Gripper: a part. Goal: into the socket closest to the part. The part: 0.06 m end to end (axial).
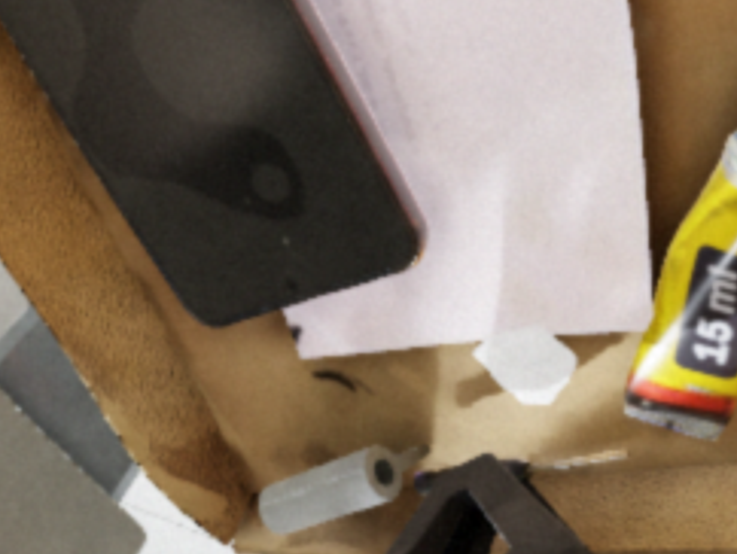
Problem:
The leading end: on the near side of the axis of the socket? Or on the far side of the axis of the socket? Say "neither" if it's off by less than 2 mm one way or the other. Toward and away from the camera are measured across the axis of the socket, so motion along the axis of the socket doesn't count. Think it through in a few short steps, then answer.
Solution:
Leading end at (420, 483), socket at (384, 472)
Gap along the axis ≈ 4.8 mm
Pushed straight in, it lands at (406, 487)
Its miss has a component of 16.2 px to the far side
Scale that way ≈ 2.34 px/mm
Offset = 16.2 / 2.34 = 6.9 mm
Final answer: far side
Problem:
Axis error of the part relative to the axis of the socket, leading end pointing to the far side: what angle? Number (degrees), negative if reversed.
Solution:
+6
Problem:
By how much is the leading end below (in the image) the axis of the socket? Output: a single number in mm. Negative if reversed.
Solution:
+5.7
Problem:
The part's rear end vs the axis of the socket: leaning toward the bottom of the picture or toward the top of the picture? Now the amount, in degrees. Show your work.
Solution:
Leading end at (420, 483)
50 mm back along its center line: (587, 460)
If it were straight, that would be at (588, 428)
The difference has a component of 30.1 px toward the bottom of the picture
At about 4.39 px/mm, that's 30.1 / 4.39 = 6.9 mm
Its rear end leans asin(6.9 / 50) = 8° that way, so its leading end points toward the top of the picture
Final answer: down, 8°
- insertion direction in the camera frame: [-0.81, 0.27, 0.52]
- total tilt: 10°
